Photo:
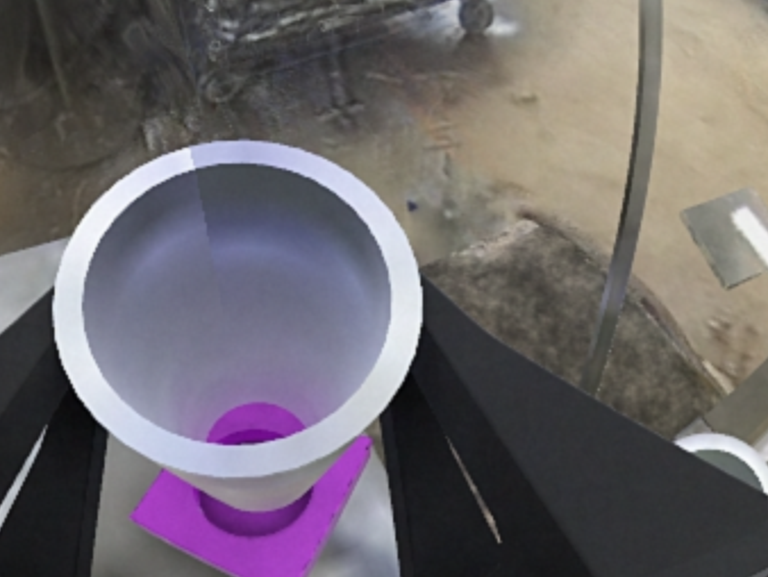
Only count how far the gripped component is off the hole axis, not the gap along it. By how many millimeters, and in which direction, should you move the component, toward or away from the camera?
3.3 mm toward the camera
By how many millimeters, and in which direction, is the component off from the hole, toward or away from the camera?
3.3 mm away from the camera
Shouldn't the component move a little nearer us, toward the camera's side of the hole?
Yes
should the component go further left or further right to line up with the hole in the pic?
further left
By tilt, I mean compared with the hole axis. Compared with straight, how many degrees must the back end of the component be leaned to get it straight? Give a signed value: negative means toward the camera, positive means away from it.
+13°
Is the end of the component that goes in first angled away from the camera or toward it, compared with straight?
away
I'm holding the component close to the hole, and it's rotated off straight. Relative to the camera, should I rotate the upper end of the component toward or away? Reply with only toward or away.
away
